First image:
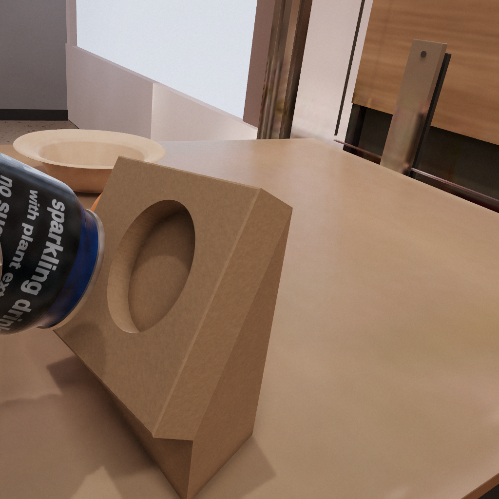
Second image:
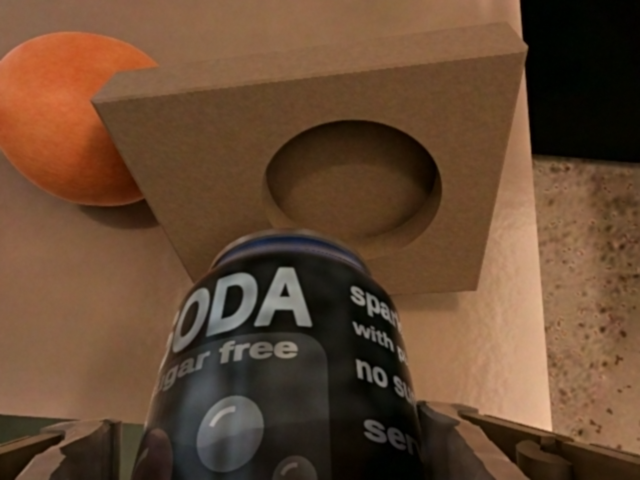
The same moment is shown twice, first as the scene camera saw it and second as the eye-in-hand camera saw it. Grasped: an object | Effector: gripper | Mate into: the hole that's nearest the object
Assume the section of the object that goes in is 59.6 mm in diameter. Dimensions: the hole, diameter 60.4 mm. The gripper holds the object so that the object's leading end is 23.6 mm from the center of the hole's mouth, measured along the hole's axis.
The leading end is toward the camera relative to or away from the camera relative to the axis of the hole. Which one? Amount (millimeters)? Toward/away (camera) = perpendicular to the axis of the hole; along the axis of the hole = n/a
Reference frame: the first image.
22.8 mm away

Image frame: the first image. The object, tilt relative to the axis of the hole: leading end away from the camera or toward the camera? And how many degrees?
4° away

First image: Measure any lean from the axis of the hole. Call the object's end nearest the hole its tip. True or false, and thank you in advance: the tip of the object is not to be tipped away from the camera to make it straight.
True

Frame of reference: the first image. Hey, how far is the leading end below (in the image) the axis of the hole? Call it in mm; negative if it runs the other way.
13.2

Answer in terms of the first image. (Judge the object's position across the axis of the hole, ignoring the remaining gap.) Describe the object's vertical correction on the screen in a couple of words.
Move it up

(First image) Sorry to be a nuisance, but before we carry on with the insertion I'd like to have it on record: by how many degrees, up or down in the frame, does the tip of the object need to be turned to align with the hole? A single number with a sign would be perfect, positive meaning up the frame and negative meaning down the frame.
+2°

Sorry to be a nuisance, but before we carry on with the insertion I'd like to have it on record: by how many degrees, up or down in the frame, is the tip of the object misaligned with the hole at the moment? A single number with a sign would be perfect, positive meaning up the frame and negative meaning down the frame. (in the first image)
-2°
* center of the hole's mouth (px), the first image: [147, 264]
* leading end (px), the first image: [65, 268]
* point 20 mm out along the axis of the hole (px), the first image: [108, 249]
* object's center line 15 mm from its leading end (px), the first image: [33, 257]
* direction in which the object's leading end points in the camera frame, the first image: [0.60, 0.33, 0.73]
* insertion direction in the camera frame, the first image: [0.66, 0.32, 0.68]
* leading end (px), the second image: [291, 288]
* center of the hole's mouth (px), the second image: [350, 201]
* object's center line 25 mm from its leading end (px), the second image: [288, 354]
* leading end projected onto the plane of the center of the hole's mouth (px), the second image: [297, 238]
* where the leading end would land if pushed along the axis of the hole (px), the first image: [112, 283]

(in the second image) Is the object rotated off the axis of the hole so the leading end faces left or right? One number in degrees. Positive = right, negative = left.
-3

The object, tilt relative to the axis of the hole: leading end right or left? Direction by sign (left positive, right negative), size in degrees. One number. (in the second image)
3
